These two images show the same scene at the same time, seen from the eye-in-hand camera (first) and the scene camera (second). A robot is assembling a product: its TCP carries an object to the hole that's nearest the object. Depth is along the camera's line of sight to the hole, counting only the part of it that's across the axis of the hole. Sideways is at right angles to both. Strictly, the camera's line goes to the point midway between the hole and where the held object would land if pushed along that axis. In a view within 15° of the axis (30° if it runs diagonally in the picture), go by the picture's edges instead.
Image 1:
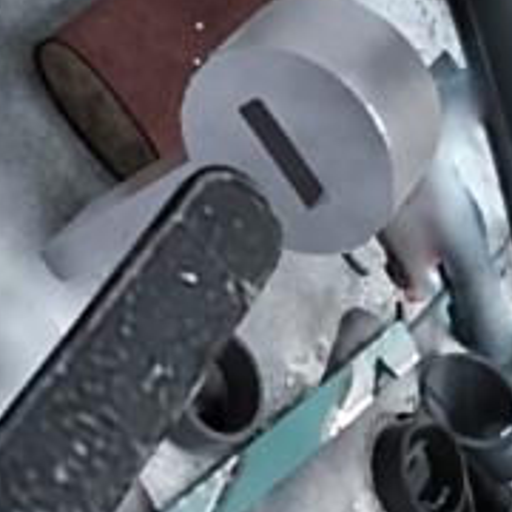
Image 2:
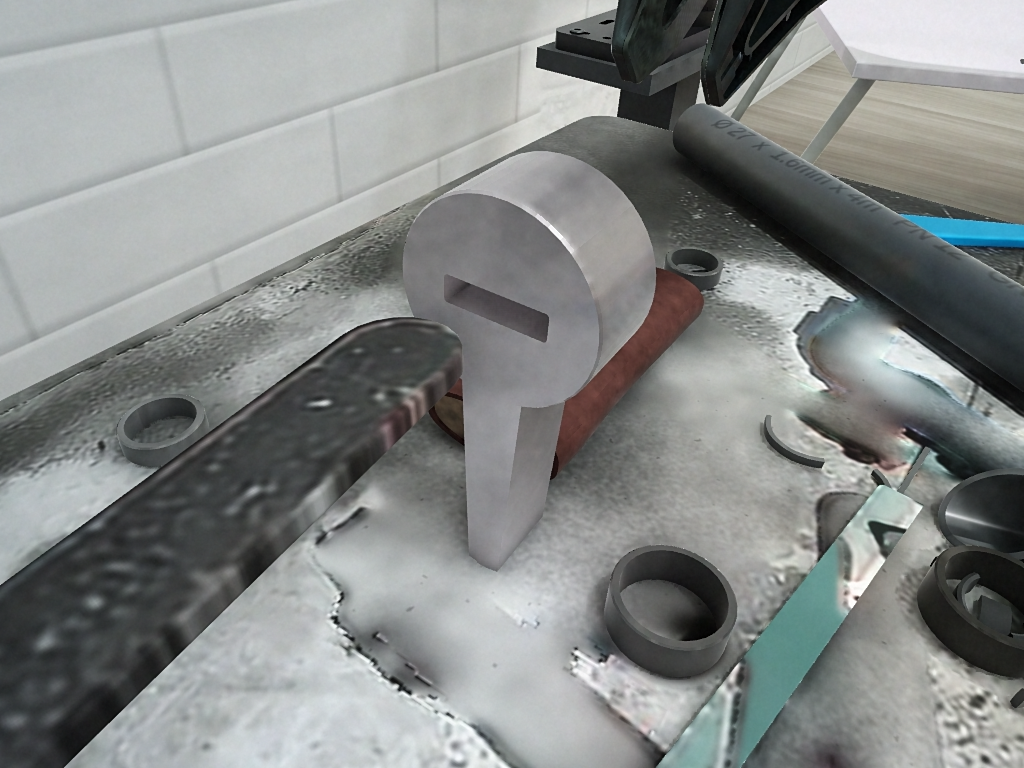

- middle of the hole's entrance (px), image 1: [284, 154]
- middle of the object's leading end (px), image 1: [253, 189]
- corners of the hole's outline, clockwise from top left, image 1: [236, 108], [258, 96], [332, 200], [308, 210]
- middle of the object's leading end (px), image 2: [433, 329]
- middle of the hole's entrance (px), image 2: [494, 307]
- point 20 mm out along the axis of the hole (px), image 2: [422, 363]
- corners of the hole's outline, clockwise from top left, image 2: [443, 273], [549, 315], [546, 343], [443, 300]
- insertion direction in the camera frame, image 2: [0.54, -0.51, 0.67]
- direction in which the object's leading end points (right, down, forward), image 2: [0.47, -0.51, 0.72]
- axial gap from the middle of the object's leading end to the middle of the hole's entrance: 16 mm
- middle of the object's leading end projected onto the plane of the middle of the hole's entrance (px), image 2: [490, 286]
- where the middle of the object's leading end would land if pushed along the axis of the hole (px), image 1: [297, 141]
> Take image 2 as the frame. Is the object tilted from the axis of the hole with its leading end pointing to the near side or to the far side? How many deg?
4.4° to the far side
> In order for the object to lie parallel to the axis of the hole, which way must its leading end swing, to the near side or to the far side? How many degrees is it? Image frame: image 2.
4.4° to the near side
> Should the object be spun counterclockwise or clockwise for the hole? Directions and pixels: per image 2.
Clockwise
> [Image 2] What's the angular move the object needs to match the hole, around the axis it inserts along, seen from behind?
5.8 degrees clockwise
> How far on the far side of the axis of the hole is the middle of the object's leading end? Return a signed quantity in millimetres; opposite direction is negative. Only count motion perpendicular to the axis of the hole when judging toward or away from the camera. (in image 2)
-2
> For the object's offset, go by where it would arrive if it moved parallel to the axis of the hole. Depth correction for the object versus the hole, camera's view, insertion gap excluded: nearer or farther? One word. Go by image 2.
farther
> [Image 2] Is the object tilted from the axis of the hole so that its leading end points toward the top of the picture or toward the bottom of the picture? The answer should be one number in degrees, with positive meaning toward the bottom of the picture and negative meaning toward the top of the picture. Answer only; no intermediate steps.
-2.4
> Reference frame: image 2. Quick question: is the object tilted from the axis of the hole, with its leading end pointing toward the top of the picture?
yes
